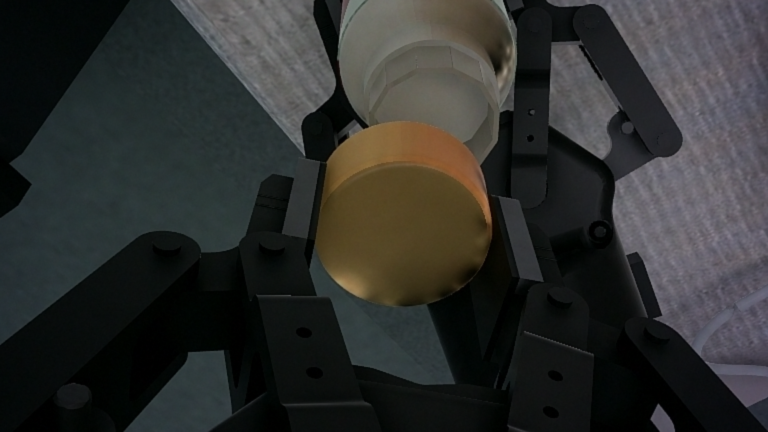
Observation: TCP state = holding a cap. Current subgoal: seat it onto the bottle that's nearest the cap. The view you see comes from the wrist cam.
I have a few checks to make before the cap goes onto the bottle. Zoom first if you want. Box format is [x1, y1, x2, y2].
[230, 20, 620, 410]
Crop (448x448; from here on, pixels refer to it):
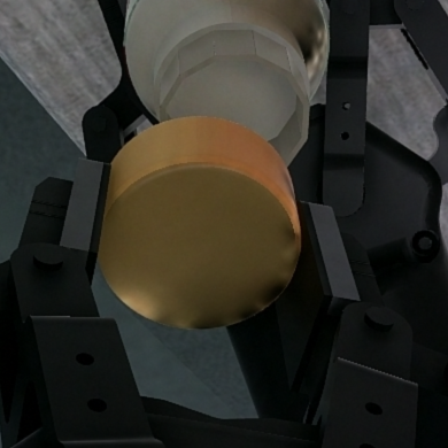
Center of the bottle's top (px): [234, 123]
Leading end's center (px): [197, 203]
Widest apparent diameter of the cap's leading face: 193 px
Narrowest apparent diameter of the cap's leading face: 166 px
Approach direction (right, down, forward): [0.00, -0.57, 0.82]
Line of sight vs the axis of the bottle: 29 degrees
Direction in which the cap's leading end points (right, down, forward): [0.00, -0.53, 0.85]

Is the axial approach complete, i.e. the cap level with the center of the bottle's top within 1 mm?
No
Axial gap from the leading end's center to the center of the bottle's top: 24.5 mm
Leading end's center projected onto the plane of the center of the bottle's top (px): [195, 144]

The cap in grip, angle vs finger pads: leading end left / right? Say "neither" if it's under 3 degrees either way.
neither

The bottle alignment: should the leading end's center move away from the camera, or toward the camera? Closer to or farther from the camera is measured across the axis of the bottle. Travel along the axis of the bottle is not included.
Toward

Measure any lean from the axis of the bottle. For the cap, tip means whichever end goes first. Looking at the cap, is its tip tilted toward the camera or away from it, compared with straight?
away
